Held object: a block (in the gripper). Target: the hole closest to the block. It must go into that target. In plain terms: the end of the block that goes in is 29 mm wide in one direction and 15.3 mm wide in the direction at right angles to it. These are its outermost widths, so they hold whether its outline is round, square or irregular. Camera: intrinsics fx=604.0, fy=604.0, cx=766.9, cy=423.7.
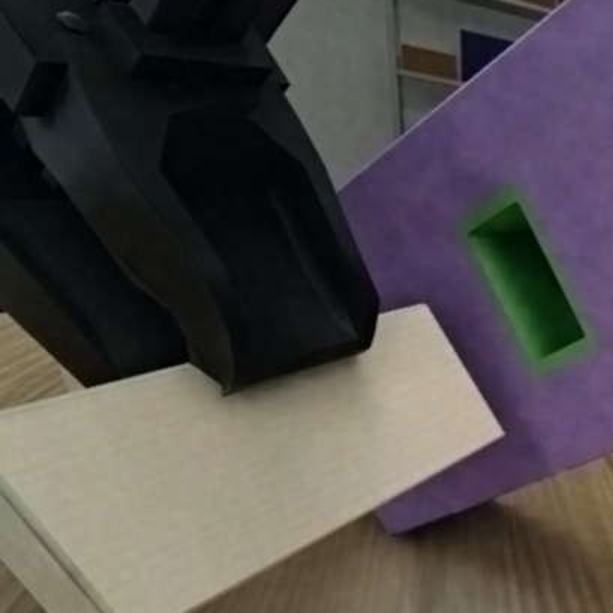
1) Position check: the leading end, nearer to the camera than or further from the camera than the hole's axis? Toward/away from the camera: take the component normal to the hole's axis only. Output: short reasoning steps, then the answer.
Leading end at (445, 382), hole at (525, 285)
Gap along the axis ≈ 17.4 mm
Pushed straight in, it lands at (506, 362)
Its miss has a component of 43.9 px further from the camera
Scale that way ≈ 3.58 px/mm
Offset = 43.9 / 3.58 = 12.3 mm
Final answer: further
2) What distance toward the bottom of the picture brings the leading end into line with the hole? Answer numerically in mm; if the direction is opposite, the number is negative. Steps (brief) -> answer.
Leading end at (445, 382), hole at (525, 285)
Gap along the axis ≈ 17.4 mm
Pushed straight in, it lands at (506, 362)
Its miss has a component of 69.5 px toward the bottom of the picture
Scale that way ≈ 4.73 px/mm
Offset = 69.5 / 4.73 = 14.7 mm
Final answer: -14.7
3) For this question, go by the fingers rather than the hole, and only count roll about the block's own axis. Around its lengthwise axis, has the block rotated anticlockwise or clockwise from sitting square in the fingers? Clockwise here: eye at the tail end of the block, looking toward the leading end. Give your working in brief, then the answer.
Across its leading end, its midline runs from (404, 316) to (483, 444)
Square in the fingers, that would run from (402, 317) to (485, 443)
So it's rolled about 2° clockwise
Final answer: clockwise
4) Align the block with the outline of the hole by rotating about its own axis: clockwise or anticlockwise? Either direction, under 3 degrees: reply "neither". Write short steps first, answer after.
Across its leading end, its midline runs from (404, 316) to (483, 444)
Matched to the hole, that would run from (404, 315) to (483, 445)
So it's rolled about 0°
Final answer: neither
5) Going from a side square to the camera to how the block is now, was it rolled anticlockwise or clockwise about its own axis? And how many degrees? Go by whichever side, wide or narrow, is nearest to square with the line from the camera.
anticlockwise, 4 degrees
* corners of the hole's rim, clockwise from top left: (465, 234), (517, 199), (586, 336), (532, 363)
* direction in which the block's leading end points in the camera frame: [0.33, -0.38, 0.86]
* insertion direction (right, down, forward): [0.32, -0.32, 0.89]
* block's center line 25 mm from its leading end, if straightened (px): (324, 422)
